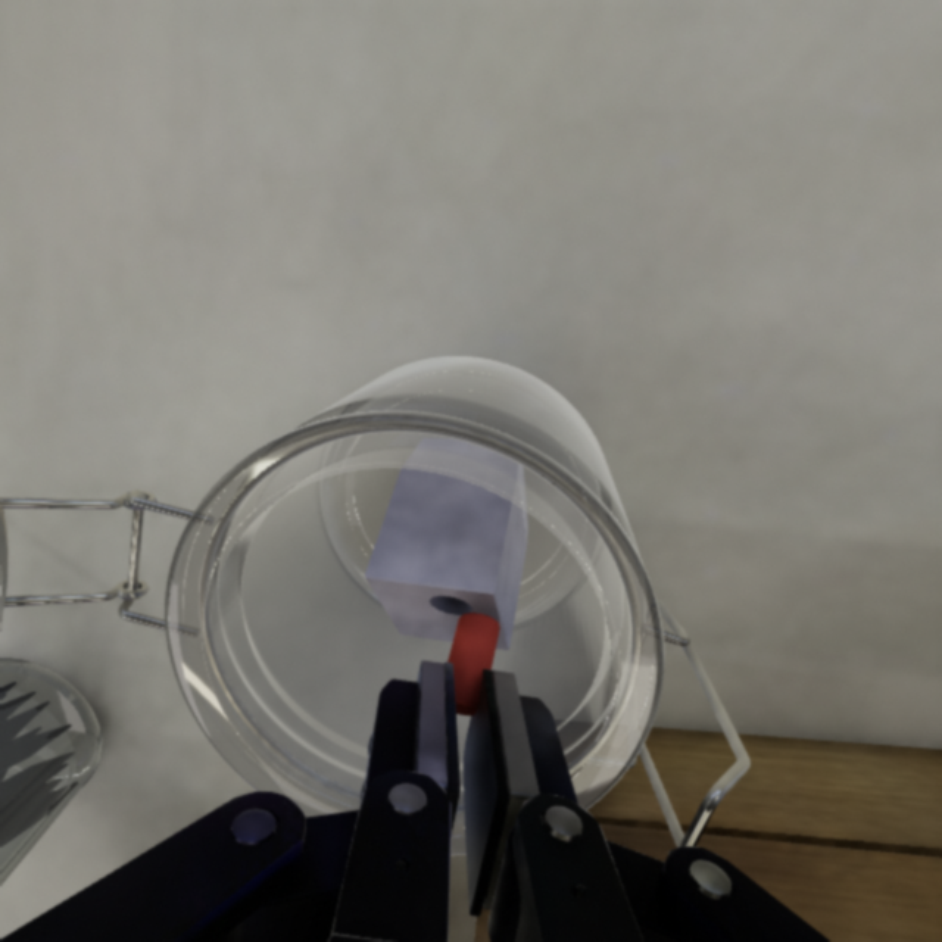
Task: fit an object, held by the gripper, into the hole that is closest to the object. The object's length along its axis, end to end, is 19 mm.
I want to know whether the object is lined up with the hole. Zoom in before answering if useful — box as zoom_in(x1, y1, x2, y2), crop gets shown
zoom_in(380, 540, 580, 740)
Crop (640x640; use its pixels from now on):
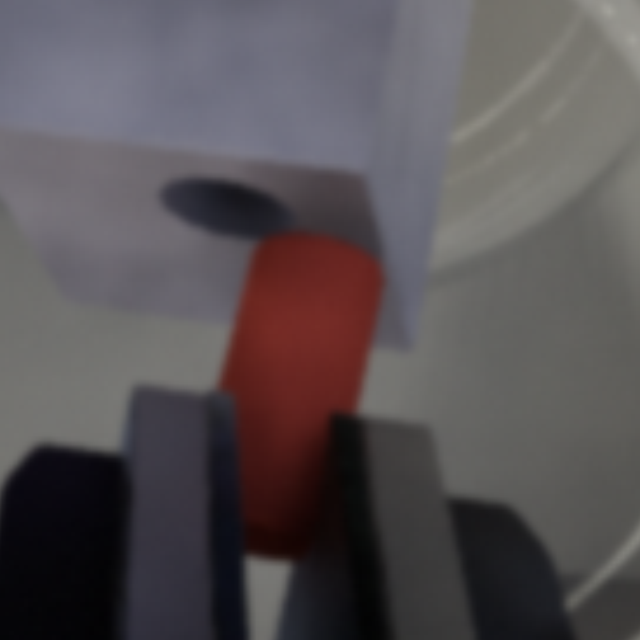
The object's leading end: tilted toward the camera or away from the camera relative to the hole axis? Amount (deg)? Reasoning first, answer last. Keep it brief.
Leading end at [320, 256]
10 mm back along its center line: [290, 398]
If it were straight, that would be at [291, 398]
The difference has a component of 0.2 px away from the camera
At about 4.75 px/mm, that's 0.2 / 4.75 = 0.0 mm
Its rear end leans asin(0.0 / 10) = 0° that way
Answer: 0 degrees
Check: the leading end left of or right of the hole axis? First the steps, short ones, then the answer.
Leading end at [320, 256], hole at [228, 209]
Gap along the axis ≈ 2.5 mm
Pushed straight in, it lands at [327, 222]
Its miss has a component of 99.9 px right
Scale that way ≈ 14.2 px/mm
Offset = 99.9 / 14.2 = 7.0 mm
Answer: Right
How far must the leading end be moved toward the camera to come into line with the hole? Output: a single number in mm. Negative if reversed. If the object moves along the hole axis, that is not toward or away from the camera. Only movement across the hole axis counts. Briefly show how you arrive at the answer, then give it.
Leading end at [320, 256], hole at [228, 209]
Gap along the axis ≈ 2.5 mm
Pushed straight in, it lands at [327, 222]
Its miss has a component of 10.0 px toward the camera
Scale that way ≈ 5.52 px/mm
Offset = 10.0 / 5.52 = 1.8 mm
Answer: -1.8
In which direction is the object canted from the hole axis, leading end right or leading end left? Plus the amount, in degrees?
0 degrees
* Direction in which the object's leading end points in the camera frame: [0.21, -0.80, 0.57]
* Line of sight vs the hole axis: 68 degrees
